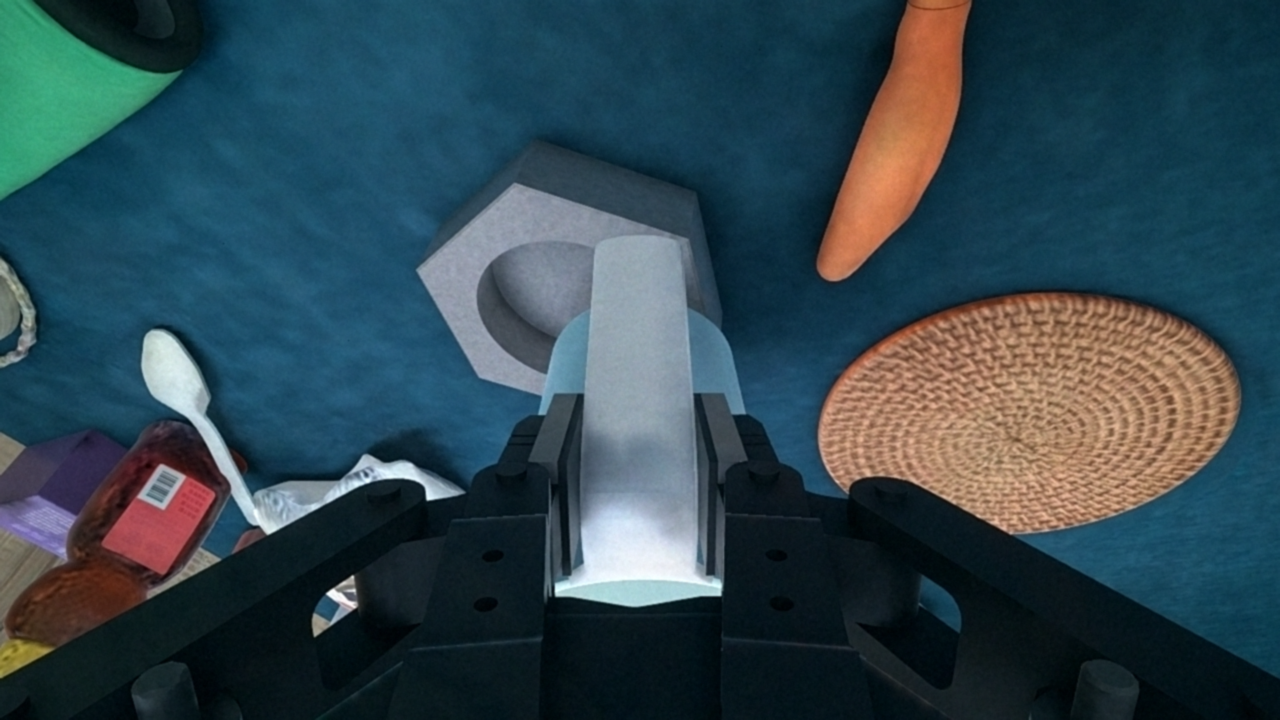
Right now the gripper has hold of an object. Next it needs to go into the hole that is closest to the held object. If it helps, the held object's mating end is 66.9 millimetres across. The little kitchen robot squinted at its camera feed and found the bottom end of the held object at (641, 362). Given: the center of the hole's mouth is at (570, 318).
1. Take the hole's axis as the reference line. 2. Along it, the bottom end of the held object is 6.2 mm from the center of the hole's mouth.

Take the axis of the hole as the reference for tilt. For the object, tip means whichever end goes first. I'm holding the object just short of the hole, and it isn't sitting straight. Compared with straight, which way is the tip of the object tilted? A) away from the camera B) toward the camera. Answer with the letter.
A
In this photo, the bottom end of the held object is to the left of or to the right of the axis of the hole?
right
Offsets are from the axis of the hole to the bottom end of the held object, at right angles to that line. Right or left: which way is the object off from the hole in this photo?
It's off to the right.
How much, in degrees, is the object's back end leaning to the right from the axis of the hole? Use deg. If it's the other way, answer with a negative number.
7.4
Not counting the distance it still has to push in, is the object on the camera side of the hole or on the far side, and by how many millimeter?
On the far side, 7 mm.
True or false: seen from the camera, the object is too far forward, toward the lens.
False
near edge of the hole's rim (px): (583, 244)
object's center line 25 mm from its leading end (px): (641, 415)
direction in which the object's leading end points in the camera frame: [0.00, -0.71, 0.70]
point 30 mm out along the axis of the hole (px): (551, 381)
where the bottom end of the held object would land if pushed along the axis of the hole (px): (644, 350)
